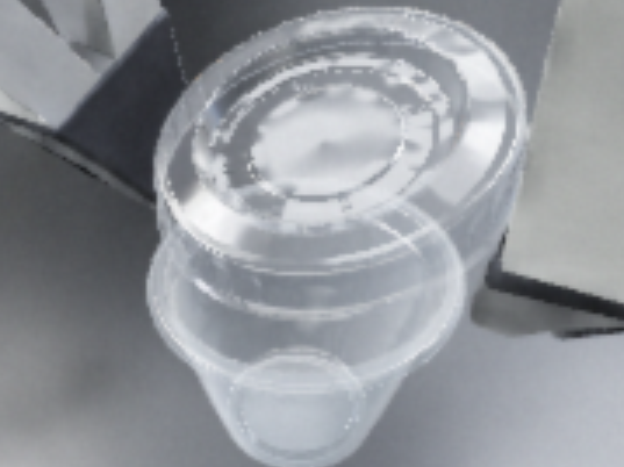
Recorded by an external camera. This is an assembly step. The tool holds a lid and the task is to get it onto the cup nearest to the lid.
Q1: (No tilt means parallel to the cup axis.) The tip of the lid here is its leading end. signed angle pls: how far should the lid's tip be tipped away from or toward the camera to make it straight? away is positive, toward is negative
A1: -13°
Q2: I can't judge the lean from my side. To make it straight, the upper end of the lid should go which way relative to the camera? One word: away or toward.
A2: away
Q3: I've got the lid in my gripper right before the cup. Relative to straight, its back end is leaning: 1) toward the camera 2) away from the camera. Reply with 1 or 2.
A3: 1
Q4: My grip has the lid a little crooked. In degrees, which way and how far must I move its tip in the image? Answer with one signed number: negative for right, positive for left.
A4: 8°
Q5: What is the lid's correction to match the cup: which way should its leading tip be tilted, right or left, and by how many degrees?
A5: Left, 8 degrees
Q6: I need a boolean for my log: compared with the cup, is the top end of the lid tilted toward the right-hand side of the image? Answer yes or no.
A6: no
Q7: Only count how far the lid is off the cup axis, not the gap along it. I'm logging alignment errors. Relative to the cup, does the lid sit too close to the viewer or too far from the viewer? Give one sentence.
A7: It sits too far from the viewer.
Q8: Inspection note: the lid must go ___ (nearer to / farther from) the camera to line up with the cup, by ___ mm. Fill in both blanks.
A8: Nearer to, 6.4 mm
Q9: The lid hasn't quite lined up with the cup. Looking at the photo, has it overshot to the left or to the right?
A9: It has overshot to the right.
